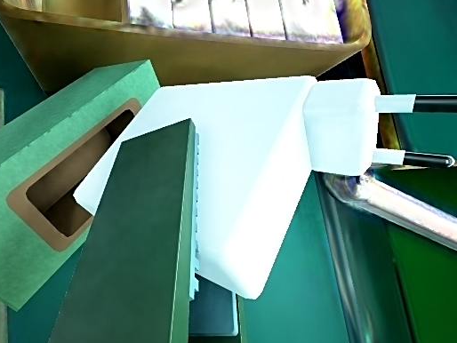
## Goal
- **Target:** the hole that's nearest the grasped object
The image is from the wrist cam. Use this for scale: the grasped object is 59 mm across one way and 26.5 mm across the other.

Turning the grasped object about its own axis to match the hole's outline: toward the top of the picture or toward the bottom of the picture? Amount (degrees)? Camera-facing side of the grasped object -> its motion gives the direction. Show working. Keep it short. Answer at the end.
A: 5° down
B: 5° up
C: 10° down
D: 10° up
Across its leading end, its midline runs from (92, 213) to (170, 109)
Matched to the hole, that would run from (84, 205) to (174, 118)
So it's rolled about 10° toward the bottom of the picture
Answer: D

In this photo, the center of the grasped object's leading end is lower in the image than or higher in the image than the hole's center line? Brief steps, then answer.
Leading end at (135, 156), hole at (100, 170)
Gap along the axis ≈ 23.0 mm
Pushed straight in, it lands at (103, 150)
Its miss has a component of 20.1 px toward the top of the picture
Scale that way ≈ 2.11 px/mm
Offset = 20.1 / 2.11 = 9.5 mm
Answer: higher

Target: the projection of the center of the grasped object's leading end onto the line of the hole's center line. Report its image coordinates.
(130, 178)
